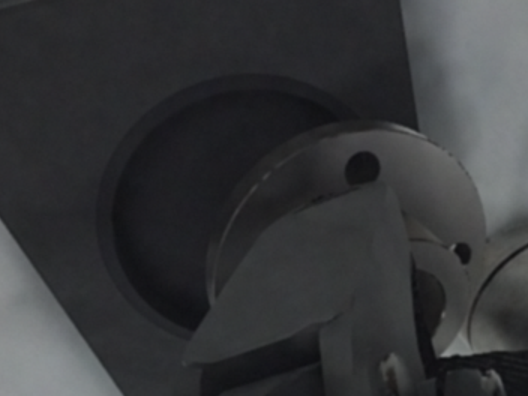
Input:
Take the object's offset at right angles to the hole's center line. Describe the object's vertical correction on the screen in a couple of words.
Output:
Move it down
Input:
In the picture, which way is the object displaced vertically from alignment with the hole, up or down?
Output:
Up
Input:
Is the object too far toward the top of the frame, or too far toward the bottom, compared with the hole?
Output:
Too far toward the top
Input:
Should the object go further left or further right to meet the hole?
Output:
left
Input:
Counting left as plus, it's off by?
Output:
-12.7 mm
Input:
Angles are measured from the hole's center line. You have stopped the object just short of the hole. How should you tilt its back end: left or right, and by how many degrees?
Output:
Left, 3°
